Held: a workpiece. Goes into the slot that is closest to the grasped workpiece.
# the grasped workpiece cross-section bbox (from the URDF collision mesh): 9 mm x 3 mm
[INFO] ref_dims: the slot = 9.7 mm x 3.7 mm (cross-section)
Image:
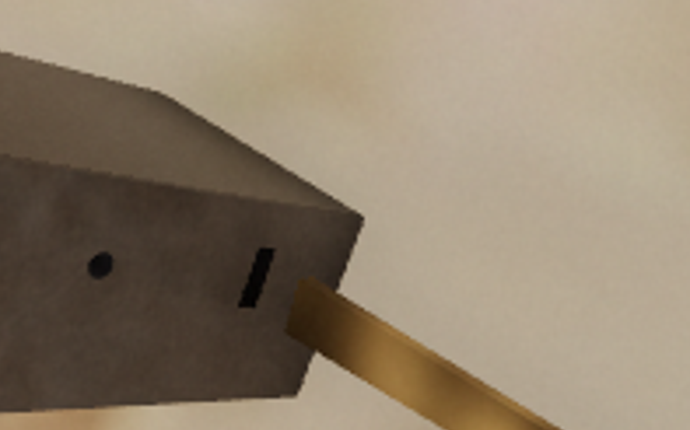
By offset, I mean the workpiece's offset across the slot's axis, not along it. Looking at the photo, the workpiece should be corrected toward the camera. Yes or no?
Yes
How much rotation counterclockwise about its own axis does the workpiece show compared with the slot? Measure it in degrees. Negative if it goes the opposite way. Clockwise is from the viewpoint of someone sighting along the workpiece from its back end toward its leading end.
6.7
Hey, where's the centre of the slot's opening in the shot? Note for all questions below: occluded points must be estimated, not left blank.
(257,278)
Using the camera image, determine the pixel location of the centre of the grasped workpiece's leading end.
(298,305)
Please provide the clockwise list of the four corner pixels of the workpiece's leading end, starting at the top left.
(299,278), (313,277), (298,331), (284,332)
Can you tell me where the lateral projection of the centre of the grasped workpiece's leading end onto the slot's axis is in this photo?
(288,297)
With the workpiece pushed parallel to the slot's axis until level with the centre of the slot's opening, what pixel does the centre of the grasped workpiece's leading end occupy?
(267,286)
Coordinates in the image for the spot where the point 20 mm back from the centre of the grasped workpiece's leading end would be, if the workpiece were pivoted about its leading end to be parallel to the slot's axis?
(417,376)
